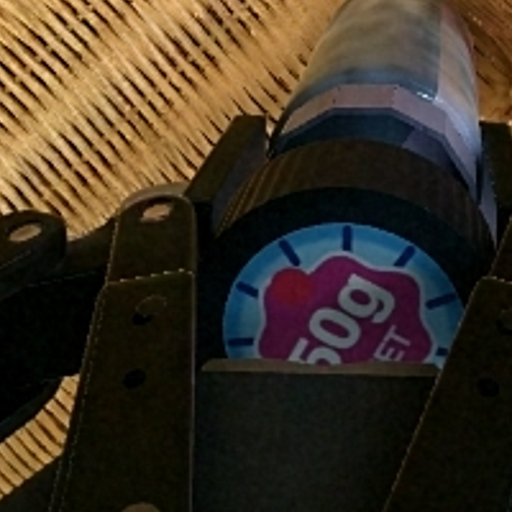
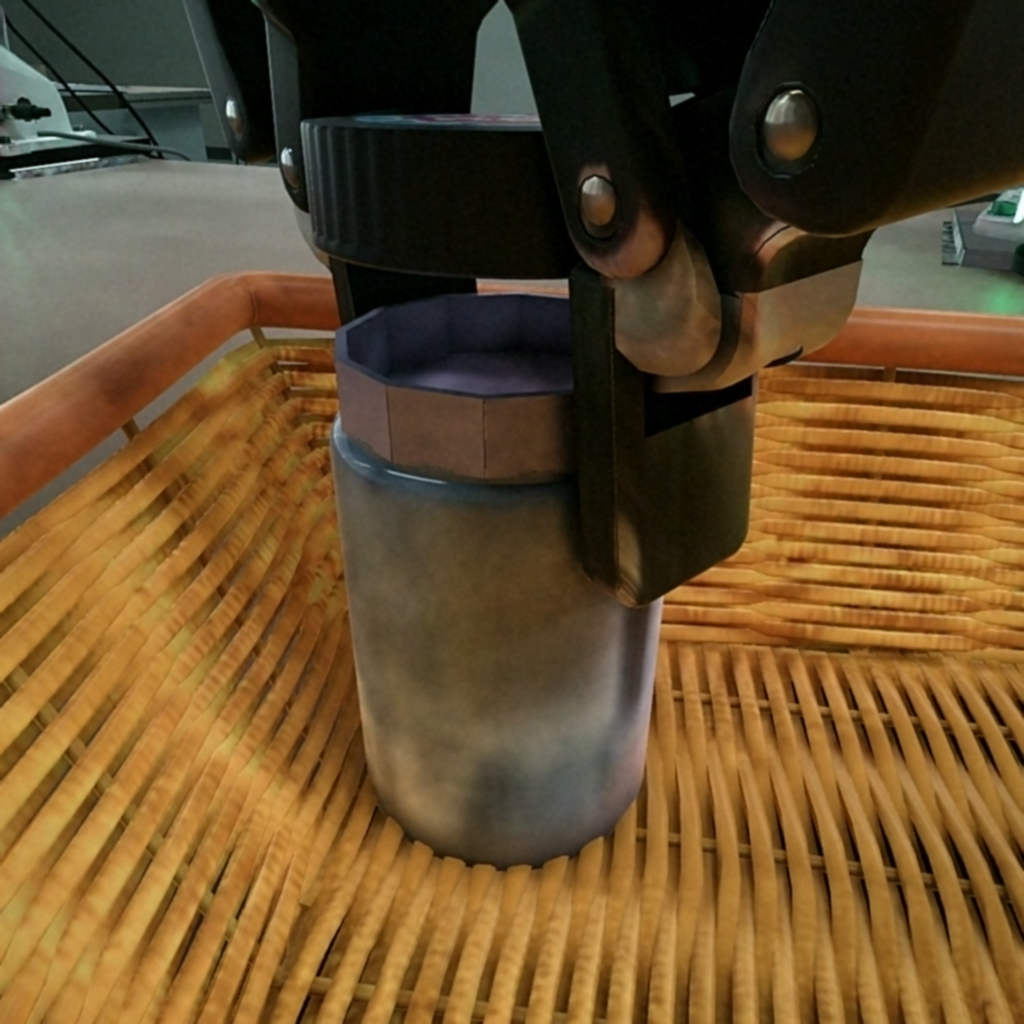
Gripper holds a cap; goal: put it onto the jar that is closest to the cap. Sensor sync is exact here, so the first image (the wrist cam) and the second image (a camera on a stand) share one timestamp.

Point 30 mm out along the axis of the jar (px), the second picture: [505, 78]
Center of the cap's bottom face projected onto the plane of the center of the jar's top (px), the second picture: [521, 332]
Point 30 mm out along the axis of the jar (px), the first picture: [338, 342]
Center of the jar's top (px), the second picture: [504, 334]
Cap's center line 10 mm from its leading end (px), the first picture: [346, 316]

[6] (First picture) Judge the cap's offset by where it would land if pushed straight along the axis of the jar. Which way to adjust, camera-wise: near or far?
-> Near.

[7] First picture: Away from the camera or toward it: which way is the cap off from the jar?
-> away

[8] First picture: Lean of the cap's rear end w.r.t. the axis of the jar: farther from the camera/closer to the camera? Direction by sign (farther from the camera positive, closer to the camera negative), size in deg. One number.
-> 1
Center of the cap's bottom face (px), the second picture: [522, 238]
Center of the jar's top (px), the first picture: [365, 212]
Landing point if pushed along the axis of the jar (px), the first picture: [363, 223]
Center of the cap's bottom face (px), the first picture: [354, 269]

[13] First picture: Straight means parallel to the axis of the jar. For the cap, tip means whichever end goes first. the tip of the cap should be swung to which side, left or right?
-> right
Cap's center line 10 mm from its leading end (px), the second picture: [523, 151]

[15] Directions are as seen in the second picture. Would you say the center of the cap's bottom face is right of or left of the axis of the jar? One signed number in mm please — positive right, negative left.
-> 2.2

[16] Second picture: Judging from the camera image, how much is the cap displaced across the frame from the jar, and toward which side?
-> 2.2 mm toward the right

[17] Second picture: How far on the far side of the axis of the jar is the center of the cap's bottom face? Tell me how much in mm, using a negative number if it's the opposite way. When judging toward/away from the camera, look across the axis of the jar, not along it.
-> 1.2

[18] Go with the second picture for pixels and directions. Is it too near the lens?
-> No

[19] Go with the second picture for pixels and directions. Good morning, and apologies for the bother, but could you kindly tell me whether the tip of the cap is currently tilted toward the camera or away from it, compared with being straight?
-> Toward
